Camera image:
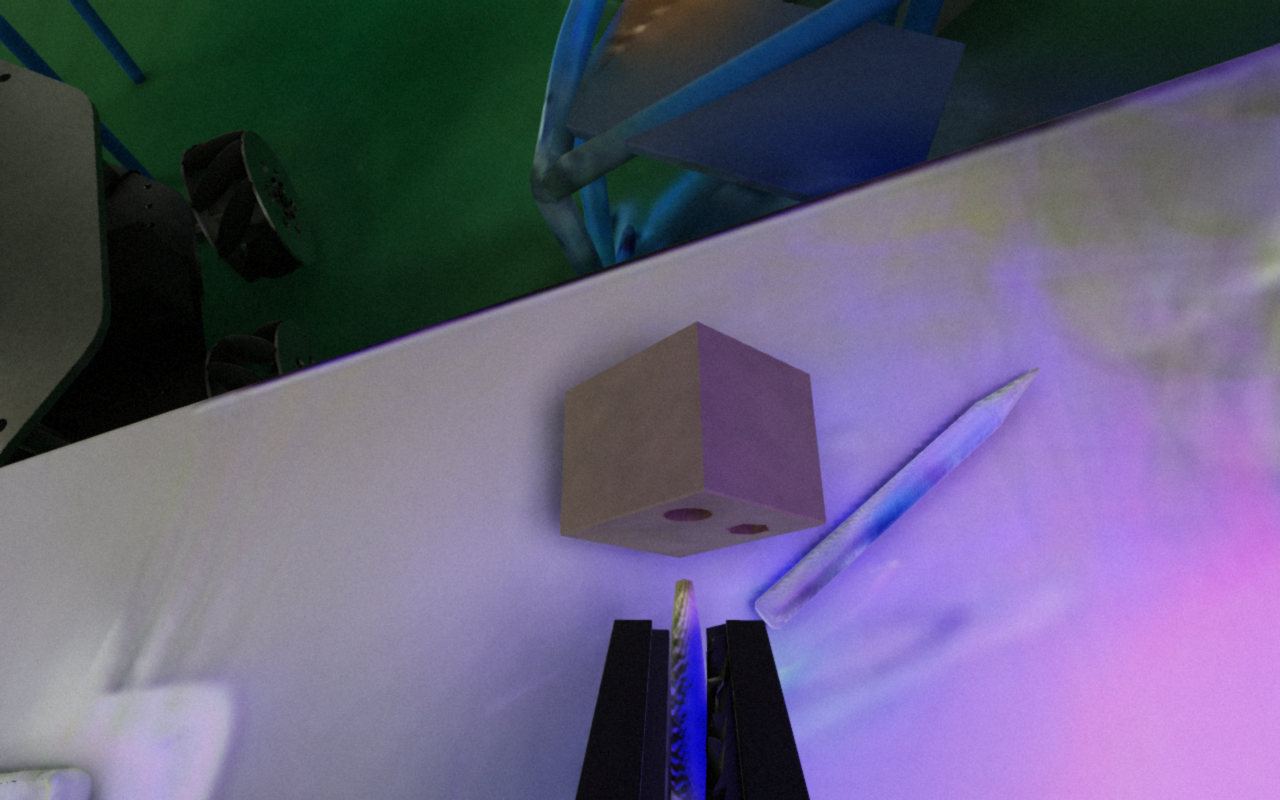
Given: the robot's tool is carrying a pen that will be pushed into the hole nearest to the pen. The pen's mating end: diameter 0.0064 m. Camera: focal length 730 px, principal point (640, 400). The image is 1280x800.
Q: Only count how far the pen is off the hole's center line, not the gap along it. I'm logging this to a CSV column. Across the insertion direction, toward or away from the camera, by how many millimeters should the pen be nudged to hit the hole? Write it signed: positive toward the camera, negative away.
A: -1
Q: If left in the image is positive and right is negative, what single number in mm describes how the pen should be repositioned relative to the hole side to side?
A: -1 mm
